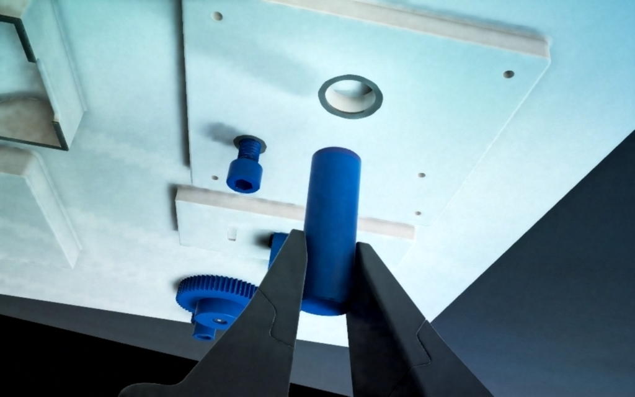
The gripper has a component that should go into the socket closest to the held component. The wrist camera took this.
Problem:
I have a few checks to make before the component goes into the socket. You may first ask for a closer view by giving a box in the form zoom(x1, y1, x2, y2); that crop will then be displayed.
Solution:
zoom(140, 37, 500, 397)
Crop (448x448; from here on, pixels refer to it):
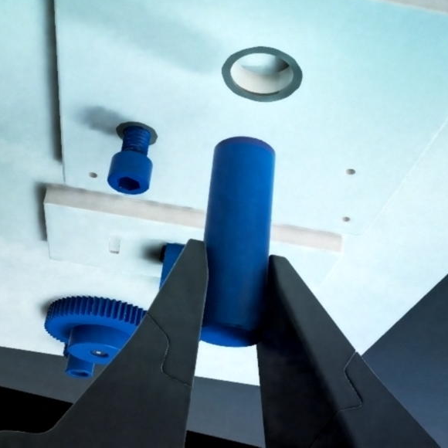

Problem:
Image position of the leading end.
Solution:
(244, 152)

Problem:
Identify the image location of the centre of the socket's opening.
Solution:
(261, 75)

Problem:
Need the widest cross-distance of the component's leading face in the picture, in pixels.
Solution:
62 px

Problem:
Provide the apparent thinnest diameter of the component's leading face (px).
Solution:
33 px

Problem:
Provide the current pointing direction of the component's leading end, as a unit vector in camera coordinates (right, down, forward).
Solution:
[0.10, -0.87, 0.48]

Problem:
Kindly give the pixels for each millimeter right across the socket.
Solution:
3.7

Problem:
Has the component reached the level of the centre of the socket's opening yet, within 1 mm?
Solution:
No

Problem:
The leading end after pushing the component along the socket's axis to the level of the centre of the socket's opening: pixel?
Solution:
(252, 82)

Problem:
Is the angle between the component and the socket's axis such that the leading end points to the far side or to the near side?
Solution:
Near side

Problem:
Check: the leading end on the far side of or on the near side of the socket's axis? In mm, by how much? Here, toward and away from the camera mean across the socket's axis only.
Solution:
Far side, 3.3 mm

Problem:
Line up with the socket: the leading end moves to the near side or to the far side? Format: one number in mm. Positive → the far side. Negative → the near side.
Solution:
-3.3

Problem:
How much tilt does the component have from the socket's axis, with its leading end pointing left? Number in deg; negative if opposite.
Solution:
0
